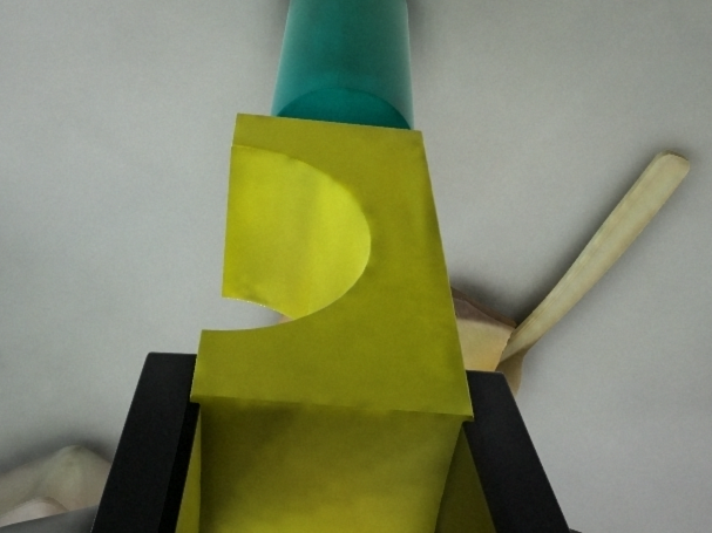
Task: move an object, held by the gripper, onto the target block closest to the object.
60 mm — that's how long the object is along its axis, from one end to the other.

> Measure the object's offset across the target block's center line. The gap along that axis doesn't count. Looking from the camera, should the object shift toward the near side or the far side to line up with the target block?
Far side
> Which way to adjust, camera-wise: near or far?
Far.
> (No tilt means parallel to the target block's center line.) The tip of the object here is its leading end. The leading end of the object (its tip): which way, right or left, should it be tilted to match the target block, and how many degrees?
Right, 2°
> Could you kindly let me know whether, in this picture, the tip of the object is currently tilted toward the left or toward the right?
The tip is tilted toward the left.
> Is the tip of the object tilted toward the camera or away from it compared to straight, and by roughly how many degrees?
Away from the camera, 3°
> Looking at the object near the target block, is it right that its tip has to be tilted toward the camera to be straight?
Yes
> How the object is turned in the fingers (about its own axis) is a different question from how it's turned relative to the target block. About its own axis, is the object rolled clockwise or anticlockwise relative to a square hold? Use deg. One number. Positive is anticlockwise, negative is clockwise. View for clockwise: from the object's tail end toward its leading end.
-1
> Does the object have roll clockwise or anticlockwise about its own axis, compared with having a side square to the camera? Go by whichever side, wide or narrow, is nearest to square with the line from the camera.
Clockwise
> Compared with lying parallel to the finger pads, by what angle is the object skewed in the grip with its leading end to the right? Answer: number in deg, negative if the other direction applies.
+1
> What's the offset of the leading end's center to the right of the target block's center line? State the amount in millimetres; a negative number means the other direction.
-3.0
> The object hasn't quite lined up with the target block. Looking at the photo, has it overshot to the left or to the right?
It has overshot to the left.
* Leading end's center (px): x=320, y=198
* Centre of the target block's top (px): x=340, y=155
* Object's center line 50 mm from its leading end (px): x=319, y=428
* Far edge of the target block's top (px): x=336, y=215
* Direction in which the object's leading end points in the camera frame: [0.00, -0.55, 0.83]
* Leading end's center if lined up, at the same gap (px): x=337, y=225
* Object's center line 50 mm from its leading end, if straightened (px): x=303, y=443
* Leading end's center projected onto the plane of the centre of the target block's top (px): x=324, y=129
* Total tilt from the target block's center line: 4°
